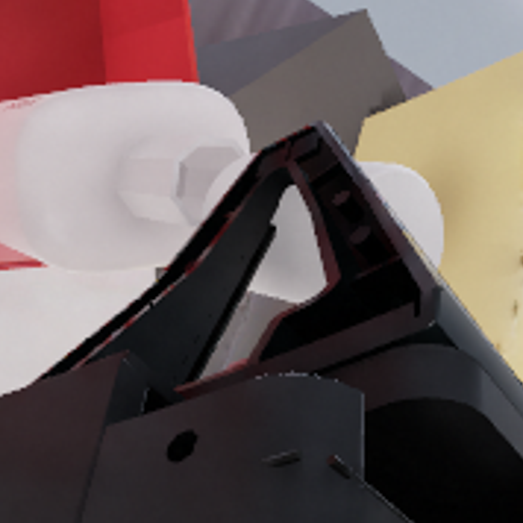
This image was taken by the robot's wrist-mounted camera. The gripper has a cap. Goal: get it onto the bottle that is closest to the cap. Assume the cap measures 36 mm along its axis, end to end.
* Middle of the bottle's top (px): [214, 182]
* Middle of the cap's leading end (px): [259, 221]
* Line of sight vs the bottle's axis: 27 deg
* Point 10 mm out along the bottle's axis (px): [236, 184]
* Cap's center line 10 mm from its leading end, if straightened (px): [287, 225]
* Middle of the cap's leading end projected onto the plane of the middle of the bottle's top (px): [208, 214]
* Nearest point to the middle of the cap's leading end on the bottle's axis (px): [266, 186]

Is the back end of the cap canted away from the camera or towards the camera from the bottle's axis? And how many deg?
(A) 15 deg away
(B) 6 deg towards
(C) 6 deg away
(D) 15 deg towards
C
